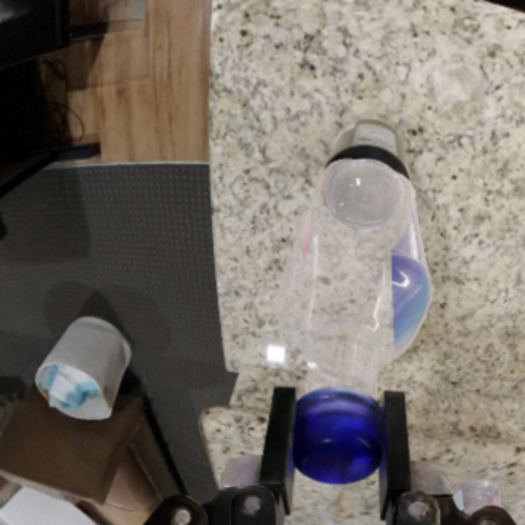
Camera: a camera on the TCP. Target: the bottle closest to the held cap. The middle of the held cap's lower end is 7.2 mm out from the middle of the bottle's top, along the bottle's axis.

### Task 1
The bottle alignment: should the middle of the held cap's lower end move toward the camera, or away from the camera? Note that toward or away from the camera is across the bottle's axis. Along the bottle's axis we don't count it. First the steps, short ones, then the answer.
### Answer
Leading end at (337, 415), bottle at (340, 395)
Gap along the axis ≈ 7.2 mm
Pushed straight on, it lands at (339, 399)
Its miss has a component of 3.9 px away from the camera
Scale that way ≈ 1.83 px/mm
Offset = 3.9 / 1.83 = 2.1 mm
Answer: Toward

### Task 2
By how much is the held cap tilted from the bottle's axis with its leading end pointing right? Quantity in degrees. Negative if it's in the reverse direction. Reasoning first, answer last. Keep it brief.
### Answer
Leading end at (337, 415)
20 mm back along its center line: (336, 465)
If it were straight, that would be at (332, 465)
The difference has a component of 3.5 px right
At about 3.2 px/mm, that's 3.5 / 3.2 = 1.1 mm
Its tail end leans asin(1.1 / 20) = 3° that way, so its leading end points left
Answer: -3

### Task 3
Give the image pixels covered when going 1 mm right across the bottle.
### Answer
2.9
